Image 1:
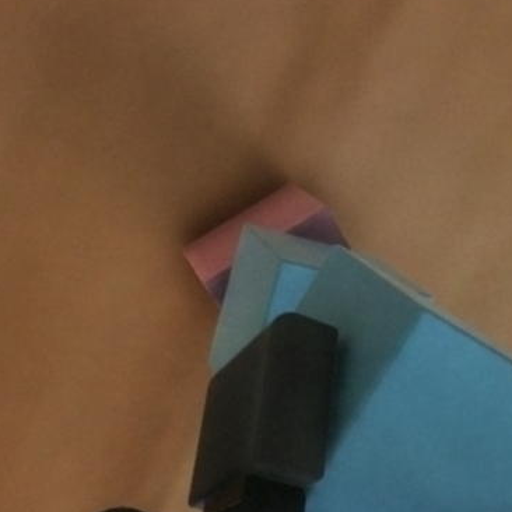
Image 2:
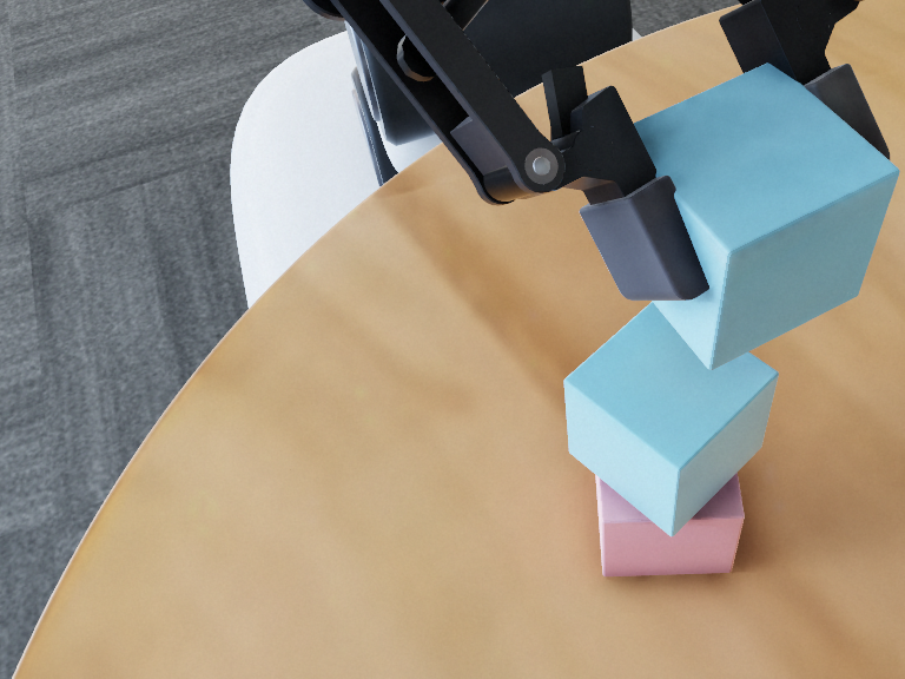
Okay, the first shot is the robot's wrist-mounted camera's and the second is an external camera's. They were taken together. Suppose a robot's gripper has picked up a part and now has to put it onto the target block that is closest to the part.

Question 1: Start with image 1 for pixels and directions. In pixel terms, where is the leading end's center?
(364, 383)

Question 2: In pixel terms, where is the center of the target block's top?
(337, 357)

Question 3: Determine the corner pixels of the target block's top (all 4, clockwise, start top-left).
(280, 258), (435, 295), (387, 442), (235, 421)

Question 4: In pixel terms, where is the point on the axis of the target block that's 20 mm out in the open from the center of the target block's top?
(376, 400)

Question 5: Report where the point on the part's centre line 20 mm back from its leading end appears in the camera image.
(417, 442)

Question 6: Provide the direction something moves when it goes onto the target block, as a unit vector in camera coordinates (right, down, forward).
[-0.39, -0.37, 0.84]

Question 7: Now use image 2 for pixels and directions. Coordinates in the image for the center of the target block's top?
(670, 375)

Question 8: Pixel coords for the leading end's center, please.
(731, 274)

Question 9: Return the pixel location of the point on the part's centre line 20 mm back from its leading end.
(745, 195)

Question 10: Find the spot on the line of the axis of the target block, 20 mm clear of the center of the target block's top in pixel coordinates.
(675, 315)

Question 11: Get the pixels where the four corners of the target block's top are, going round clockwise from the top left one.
(561, 379), (661, 290), (781, 371), (679, 472)

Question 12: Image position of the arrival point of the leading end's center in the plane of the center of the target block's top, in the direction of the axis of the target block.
(717, 368)

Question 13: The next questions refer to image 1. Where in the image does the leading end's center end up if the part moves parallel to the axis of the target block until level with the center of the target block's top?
(307, 320)

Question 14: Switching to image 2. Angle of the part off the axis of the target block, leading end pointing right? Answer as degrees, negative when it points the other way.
-0.8

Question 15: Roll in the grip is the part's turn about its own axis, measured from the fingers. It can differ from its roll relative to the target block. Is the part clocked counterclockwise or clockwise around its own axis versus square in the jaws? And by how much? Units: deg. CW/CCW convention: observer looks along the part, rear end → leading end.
clockwise, 8.0°

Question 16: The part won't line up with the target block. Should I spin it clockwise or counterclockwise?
Spin it 16.1° counterclockwise.

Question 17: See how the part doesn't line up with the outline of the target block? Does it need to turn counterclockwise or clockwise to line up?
counterclockwise

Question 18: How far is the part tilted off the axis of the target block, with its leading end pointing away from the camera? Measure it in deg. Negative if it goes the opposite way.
-0.4

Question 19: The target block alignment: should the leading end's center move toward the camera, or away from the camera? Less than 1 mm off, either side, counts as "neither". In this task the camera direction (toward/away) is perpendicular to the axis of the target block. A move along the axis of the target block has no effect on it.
toward

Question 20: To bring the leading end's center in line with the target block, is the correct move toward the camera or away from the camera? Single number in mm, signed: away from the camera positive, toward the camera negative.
-3.0

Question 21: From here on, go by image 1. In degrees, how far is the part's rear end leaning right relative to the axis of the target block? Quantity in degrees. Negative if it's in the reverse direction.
-0.5
